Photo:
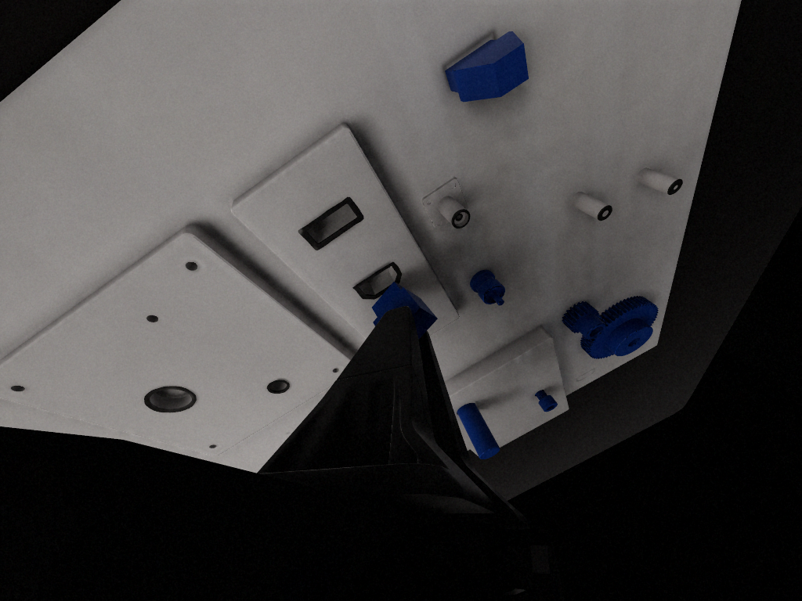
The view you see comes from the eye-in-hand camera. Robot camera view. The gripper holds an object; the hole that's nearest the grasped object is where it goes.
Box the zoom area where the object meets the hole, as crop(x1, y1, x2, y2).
crop(330, 240, 430, 340)
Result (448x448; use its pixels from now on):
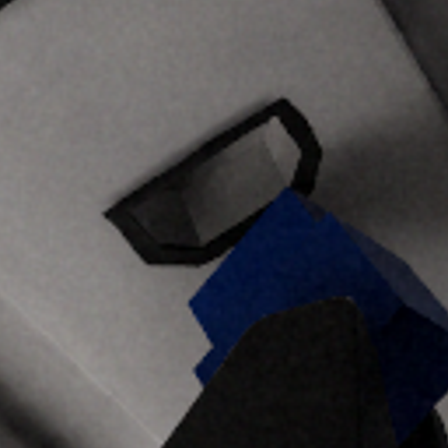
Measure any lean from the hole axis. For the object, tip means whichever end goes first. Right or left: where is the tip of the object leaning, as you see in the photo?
left
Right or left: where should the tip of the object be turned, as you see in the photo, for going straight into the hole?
right
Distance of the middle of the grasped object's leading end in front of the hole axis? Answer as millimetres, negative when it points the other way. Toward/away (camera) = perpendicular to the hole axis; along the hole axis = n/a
-5.5
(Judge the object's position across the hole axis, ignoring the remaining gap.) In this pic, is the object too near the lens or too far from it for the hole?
Too far
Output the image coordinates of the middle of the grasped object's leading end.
[262, 260]
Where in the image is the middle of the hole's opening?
[224, 194]
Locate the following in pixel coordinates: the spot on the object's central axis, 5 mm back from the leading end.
[281, 287]
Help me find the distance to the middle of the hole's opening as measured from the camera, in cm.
14.6 cm
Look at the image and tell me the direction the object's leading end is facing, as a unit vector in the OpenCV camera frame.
[-0.41, -0.55, 0.73]
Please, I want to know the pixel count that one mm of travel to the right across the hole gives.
9.4
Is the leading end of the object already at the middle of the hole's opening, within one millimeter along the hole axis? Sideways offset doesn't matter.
no
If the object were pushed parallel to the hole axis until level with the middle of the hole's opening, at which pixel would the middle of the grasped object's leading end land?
[247, 227]
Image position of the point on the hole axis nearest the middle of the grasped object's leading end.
[239, 227]
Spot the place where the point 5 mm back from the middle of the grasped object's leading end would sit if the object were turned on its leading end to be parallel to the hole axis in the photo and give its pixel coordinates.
[275, 290]
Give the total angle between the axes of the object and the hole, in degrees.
8°
